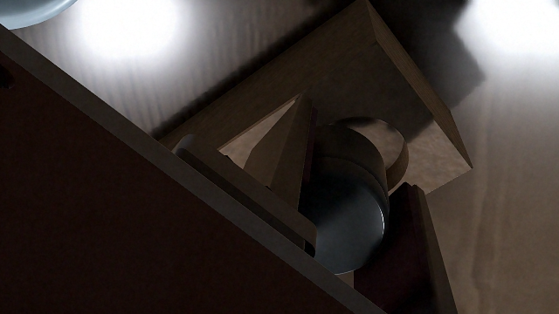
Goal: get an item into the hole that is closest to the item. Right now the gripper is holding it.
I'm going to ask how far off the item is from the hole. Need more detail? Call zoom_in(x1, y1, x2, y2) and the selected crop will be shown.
zoom_in(170, 0, 460, 290)
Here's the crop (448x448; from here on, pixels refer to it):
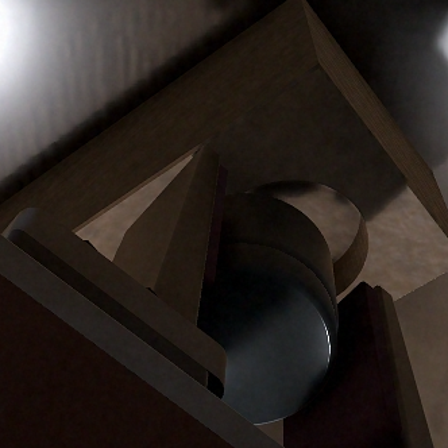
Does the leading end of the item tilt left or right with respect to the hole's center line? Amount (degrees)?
4° right
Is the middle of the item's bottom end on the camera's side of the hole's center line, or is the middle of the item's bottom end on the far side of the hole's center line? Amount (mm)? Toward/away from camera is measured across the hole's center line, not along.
9.6 mm to the camera's side
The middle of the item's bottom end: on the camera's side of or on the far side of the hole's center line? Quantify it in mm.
9.6 mm to the camera's side
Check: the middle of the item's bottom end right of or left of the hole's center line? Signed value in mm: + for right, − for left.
-8.5
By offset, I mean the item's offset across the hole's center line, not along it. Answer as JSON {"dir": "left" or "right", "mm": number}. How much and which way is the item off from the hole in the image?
{"dir": "left", "mm": 8.5}
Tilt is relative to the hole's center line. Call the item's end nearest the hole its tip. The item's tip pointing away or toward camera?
away
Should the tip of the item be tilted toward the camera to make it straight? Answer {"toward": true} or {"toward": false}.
{"toward": true}
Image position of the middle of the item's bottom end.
(245, 273)
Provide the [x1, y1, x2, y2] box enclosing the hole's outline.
[207, 180, 368, 312]
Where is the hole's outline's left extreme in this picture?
(207, 259)
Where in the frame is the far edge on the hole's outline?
(294, 311)
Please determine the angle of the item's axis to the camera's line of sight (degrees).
27
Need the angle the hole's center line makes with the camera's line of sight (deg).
35
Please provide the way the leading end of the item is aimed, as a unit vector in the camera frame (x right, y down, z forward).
[0.09, -0.42, 0.90]
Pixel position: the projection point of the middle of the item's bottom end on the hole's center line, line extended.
(297, 309)
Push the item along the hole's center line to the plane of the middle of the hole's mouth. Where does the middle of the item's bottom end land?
(239, 214)
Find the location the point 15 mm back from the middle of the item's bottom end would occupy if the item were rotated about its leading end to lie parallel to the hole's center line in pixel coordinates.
(250, 326)
